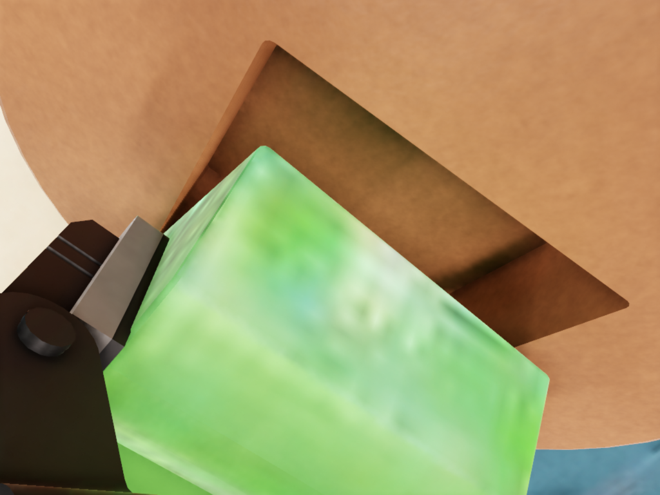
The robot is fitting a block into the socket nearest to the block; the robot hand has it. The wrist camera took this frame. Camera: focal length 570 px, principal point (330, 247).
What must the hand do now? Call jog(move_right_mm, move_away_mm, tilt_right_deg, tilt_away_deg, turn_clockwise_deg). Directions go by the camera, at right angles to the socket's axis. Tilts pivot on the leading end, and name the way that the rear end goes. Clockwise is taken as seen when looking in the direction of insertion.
jog(2.5, -12.9, 2, -4, -8)
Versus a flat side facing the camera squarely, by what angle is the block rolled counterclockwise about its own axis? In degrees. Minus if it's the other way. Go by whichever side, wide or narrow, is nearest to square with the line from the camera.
-24
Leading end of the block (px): (320, 307)
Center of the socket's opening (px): (351, 267)
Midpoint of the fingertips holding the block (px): (272, 373)
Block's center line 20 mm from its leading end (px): (276, 400)
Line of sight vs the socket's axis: 56 degrees
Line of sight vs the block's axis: 65 degrees
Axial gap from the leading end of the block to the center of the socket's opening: 3.0 mm
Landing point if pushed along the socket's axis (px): (325, 295)
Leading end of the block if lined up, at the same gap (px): (346, 280)
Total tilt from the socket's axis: 4 degrees
